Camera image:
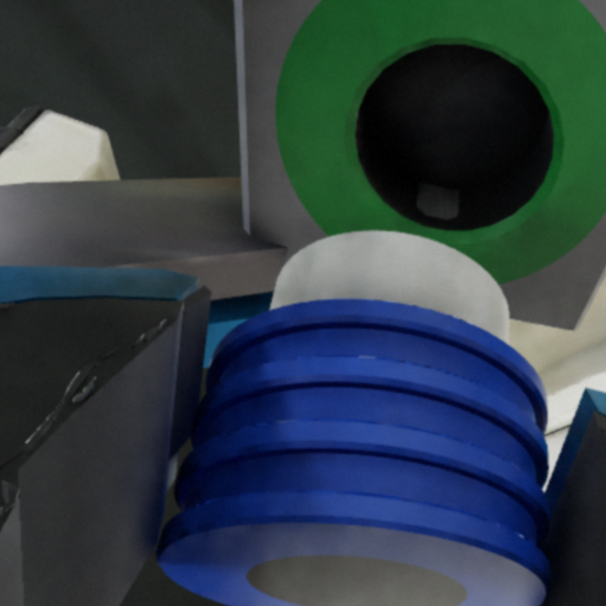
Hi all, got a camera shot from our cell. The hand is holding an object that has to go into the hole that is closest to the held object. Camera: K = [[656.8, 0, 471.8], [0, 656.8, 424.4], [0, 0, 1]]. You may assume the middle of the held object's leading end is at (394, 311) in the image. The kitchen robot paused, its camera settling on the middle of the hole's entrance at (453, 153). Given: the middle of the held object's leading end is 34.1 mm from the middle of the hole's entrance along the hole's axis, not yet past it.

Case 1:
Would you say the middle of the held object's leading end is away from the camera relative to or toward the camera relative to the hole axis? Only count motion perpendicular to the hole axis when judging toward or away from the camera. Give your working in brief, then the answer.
Leading end at (394, 311), hole at (453, 153)
Gap along the axis ≈ 34.1 mm
Pushed straight in, it lands at (409, 172)
Its miss has a component of 23.6 px away from the camera
Scale that way ≈ 5.44 px/mm
Offset = 23.6 / 5.44 = 4.3 mm
Final answer: Away
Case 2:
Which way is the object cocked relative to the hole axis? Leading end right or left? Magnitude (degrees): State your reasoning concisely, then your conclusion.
Leading end at (394, 311)
30 mm back along its center line: (368, 513)
If it were straight, that would be at (374, 497)
The difference has a component of 6.1 px left
At about 8.82 px/mm, that's 6.1 / 8.82 = 0.7 mm
Its tail end leans asin(0.7 / 30) = 1° that way, so its leading end points right
Final answer: 1 degree right
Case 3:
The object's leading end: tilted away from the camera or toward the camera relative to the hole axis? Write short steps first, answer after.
If it were straight, the object would be seen about 44° from end-on
It's seen about 52° from end-on
Its tail end leans 52 - 44 = 8° away from the camera, so its leading end points toward the camera
Final answer: Toward
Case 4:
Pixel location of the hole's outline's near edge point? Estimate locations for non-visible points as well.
(464, 42)
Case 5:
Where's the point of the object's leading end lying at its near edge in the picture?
(395, 225)
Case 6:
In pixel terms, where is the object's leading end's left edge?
(277, 298)
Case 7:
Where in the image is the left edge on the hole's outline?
(347, 141)
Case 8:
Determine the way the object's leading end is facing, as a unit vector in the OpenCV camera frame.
[0.04, -0.87, 0.49]
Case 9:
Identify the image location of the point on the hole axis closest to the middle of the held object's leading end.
(448, 292)
